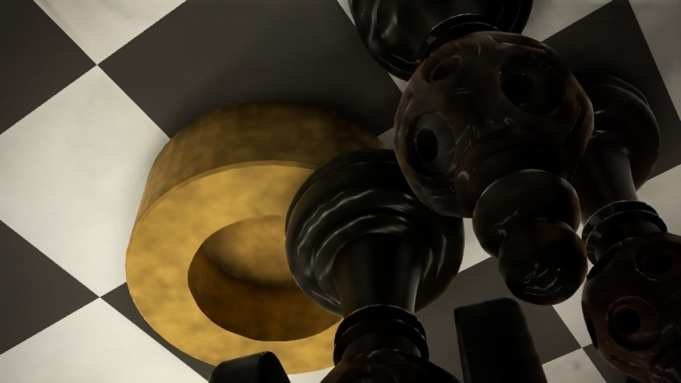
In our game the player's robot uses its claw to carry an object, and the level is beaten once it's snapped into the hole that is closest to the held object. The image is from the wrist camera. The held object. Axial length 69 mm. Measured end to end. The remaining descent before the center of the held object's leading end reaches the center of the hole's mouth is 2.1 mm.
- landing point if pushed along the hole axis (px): (373, 215)
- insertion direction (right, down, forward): [-0.05, -0.61, 0.79]

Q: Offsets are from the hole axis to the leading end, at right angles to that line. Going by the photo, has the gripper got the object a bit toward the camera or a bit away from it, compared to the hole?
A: A bit toward the camera, 14.4 mm.
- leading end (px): (374, 224)

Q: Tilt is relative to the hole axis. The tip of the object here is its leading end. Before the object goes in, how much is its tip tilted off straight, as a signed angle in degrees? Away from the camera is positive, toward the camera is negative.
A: +5°

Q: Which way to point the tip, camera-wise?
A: Toward the camera.
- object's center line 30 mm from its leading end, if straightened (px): (394, 375)
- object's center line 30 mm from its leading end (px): (384, 361)
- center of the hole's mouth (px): (275, 283)
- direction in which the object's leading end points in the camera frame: [0.00, -0.53, 0.85]

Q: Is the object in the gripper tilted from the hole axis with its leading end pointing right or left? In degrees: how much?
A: right, 2°
